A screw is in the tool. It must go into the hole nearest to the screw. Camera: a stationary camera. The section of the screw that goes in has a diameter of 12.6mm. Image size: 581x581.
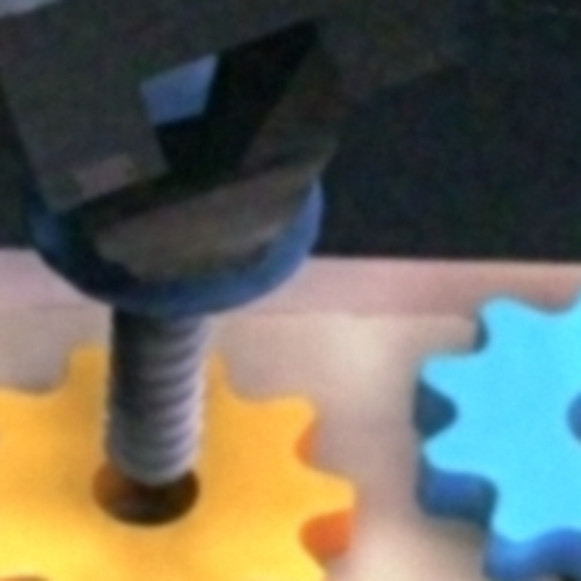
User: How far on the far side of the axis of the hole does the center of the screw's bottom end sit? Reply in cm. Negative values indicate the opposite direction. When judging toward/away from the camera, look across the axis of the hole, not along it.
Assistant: -0.03
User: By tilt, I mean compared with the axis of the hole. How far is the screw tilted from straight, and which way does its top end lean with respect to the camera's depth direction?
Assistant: 6.8 degrees, top end toward the camera
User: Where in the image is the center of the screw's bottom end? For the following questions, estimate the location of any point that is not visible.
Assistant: [148, 453]
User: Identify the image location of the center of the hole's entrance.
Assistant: [145, 487]
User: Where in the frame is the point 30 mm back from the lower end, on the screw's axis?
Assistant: [160, 295]
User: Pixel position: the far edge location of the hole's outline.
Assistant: [147, 449]
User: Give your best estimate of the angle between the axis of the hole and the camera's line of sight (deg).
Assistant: 44.2°
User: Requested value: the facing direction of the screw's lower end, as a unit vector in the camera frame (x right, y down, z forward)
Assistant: [-0.04, 0.57, 0.82]
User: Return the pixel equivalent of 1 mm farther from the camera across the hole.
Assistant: 5.7
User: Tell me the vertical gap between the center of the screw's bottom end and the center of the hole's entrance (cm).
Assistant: 0.63 cm
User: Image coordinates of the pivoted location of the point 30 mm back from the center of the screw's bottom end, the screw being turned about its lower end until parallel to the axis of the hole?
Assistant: [158, 274]
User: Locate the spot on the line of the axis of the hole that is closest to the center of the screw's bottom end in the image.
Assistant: [147, 451]
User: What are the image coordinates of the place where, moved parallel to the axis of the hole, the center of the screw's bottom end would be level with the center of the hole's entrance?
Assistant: [146, 488]
